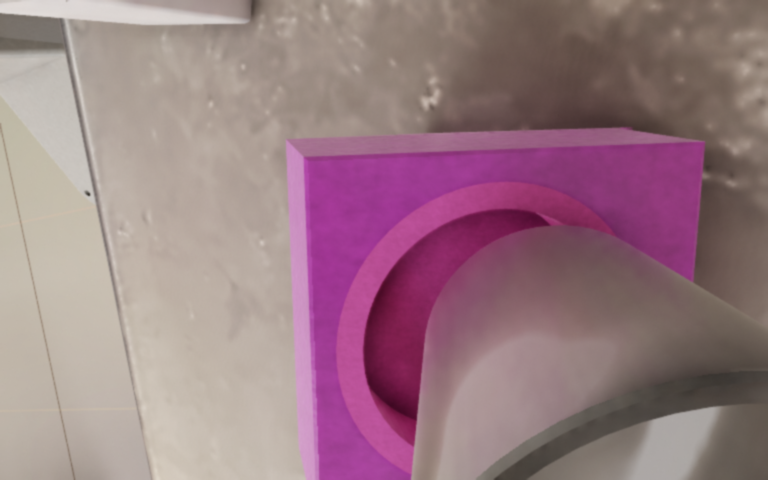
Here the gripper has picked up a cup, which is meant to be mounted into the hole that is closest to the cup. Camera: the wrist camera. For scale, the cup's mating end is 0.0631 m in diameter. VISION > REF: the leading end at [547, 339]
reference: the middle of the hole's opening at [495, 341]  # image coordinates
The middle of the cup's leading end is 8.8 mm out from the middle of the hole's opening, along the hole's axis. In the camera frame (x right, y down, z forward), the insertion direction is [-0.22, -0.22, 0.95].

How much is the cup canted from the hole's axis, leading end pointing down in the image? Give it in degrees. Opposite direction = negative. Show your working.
Leading end at [547, 339]
50 mm back along its center line: [606, 457]
If it were straight, that would be at [666, 436]
The difference has a component of 18.3 px down in the image
At about 5.15 px/mm, that's 18.3 / 5.15 = 3.6 mm
Its tail end leans asin(3.6 / 50) = 4° that way, so its leading end points up in the image
=> -4
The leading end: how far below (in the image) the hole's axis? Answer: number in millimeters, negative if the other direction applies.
-3.1
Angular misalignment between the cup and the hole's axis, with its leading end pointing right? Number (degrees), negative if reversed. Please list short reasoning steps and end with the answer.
Leading end at [547, 339]
50 mm back along its center line: [606, 457]
If it were straight, that would be at [666, 436]
The difference has a component of 55.1 px left
At about 5.13 px/mm, that's 55.1 / 5.13 = 10.7 mm
Its tail end leans asin(10.7 / 50) = 12° that way, so its leading end points right
=> 12
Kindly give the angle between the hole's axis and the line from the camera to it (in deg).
29 deg
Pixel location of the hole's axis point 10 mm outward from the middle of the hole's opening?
[510, 356]
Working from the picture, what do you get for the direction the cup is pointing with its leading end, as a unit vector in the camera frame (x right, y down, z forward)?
[0.00, -0.29, 0.96]
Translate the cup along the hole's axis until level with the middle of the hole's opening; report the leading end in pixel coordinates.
[532, 326]
